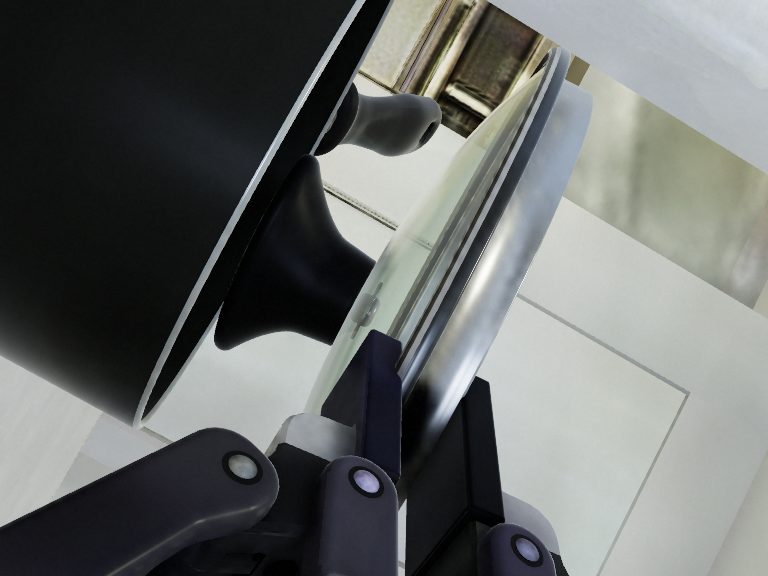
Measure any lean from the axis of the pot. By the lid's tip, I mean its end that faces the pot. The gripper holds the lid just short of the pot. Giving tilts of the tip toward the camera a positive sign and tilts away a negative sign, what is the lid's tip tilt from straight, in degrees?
-6.5°

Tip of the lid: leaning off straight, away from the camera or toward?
Away

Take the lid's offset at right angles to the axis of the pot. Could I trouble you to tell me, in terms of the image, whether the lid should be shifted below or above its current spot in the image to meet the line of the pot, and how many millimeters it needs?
Above, 23.3 mm

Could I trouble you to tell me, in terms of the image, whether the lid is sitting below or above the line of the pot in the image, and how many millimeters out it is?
Below, 23.3 mm
